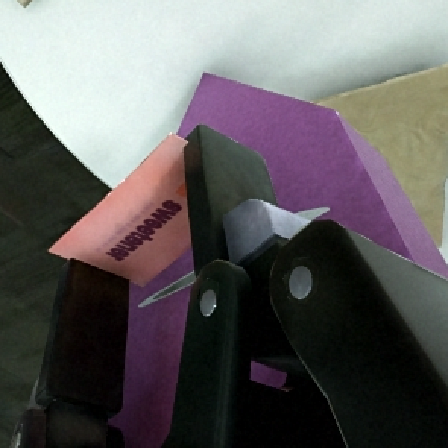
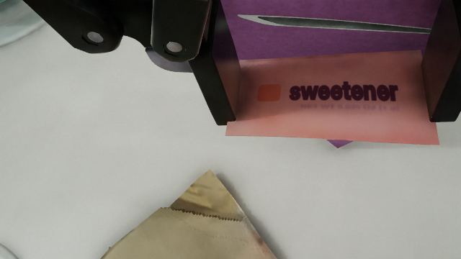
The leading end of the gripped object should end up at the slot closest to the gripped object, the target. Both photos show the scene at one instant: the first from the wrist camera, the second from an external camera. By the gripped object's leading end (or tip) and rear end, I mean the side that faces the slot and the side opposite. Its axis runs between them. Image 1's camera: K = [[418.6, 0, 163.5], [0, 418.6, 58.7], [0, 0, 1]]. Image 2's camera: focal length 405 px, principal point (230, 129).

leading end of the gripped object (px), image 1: (198, 241)
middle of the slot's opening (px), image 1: (221, 262)
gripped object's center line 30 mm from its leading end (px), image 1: (112, 204)
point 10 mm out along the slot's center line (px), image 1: (199, 248)
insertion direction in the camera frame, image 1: [0.72, 0.61, 0.33]
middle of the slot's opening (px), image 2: (344, 24)
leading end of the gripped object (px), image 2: (326, 53)
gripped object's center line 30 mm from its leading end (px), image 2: (327, 130)
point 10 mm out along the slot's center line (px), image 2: (340, 46)
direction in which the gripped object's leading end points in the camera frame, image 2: [0.10, -0.88, 0.47]
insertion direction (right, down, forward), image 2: [0.24, -0.89, 0.38]
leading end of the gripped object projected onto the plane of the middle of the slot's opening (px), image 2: (332, 19)
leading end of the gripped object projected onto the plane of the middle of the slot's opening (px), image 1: (232, 264)
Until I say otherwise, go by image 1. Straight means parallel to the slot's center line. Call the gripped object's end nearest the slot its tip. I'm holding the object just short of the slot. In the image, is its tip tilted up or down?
Up
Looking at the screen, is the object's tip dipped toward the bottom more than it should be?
No
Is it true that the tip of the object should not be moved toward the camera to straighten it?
Yes
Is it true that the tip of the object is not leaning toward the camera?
No
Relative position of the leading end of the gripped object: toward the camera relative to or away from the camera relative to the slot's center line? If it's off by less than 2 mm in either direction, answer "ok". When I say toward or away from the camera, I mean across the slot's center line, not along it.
toward
